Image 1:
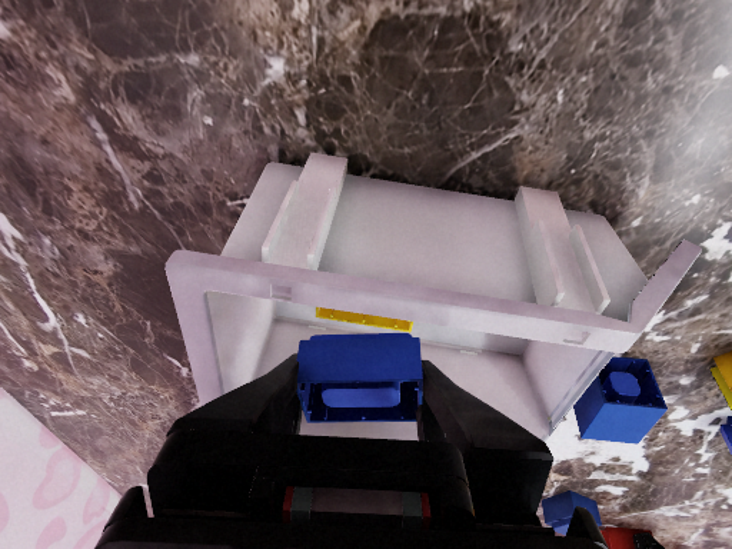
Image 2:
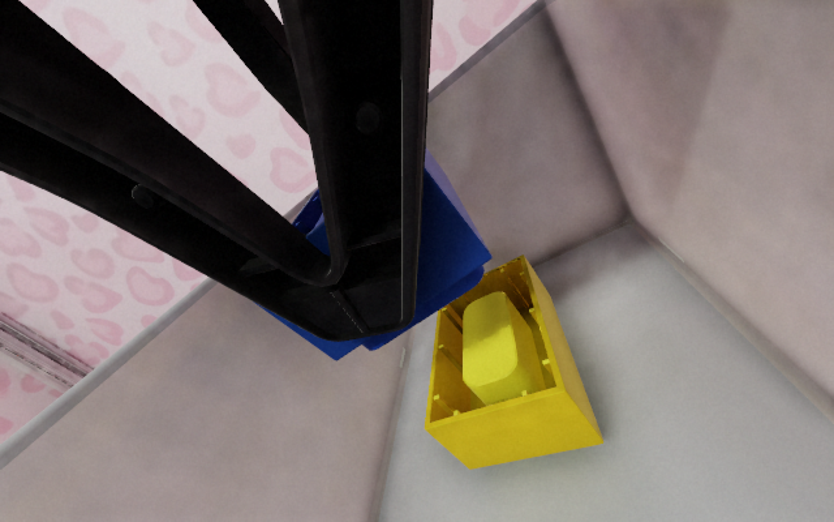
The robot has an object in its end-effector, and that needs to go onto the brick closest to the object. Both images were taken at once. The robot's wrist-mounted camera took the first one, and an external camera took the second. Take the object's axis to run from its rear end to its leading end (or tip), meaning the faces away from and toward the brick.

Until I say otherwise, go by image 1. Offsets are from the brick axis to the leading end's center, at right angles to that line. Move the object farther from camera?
No

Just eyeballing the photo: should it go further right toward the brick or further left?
It should go further left.

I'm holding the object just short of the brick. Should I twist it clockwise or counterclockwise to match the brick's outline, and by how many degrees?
Clockwise, 10 degrees.

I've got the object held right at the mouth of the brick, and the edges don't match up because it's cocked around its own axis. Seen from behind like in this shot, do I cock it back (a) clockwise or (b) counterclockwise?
a

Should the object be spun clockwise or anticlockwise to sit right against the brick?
clockwise

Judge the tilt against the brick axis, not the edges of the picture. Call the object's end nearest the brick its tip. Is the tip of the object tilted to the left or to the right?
The tip is tilted to the left.
